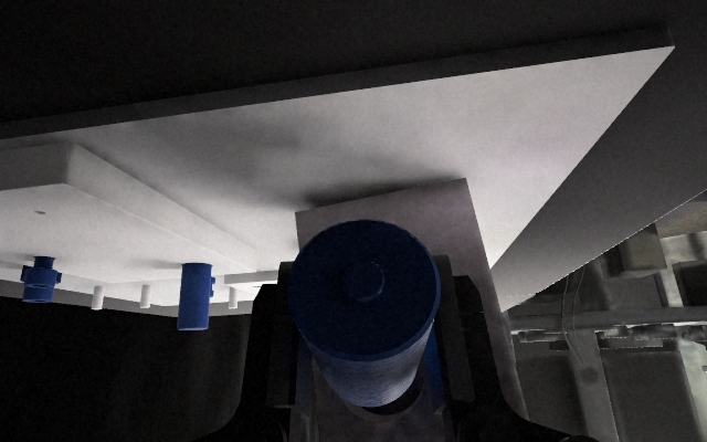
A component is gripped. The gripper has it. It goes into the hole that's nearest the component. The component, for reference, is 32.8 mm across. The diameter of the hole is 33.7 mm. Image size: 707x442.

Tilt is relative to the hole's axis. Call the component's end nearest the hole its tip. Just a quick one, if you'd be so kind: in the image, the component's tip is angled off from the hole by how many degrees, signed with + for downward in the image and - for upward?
+15°

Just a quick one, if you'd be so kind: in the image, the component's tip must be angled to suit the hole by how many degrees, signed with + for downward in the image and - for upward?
-15°

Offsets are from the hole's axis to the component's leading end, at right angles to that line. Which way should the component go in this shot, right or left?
It should go right.

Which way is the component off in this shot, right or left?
It's off to the left.

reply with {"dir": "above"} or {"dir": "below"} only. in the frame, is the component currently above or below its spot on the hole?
{"dir": "above"}

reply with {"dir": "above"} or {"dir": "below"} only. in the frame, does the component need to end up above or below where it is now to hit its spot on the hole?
{"dir": "below"}

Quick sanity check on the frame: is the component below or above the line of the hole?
Above

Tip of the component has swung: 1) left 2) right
1

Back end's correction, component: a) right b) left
b

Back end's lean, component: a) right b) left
a
